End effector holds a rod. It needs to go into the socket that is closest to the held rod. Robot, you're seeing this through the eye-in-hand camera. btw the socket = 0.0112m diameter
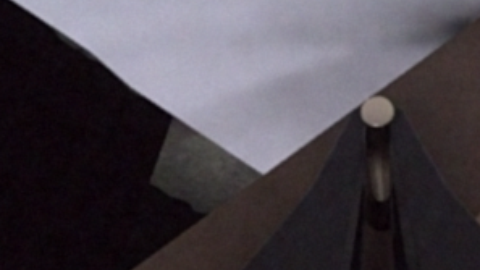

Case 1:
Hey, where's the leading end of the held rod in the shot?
(381, 191)
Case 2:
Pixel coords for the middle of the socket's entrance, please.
(382, 208)
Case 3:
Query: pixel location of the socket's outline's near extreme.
(384, 231)
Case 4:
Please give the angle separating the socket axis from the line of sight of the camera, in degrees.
22°
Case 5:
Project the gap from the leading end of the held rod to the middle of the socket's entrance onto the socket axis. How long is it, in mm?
2.3 mm
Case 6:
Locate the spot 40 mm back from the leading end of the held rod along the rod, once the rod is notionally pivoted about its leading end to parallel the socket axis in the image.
(373, 112)
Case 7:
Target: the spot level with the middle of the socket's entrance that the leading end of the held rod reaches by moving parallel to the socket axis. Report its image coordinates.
(381, 195)
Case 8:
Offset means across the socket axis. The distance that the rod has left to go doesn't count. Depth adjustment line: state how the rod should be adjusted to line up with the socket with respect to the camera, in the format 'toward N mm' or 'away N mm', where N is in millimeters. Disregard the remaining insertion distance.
toward 3.3 mm
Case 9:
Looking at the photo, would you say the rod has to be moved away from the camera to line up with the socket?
No
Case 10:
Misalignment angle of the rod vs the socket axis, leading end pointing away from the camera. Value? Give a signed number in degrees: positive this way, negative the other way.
0
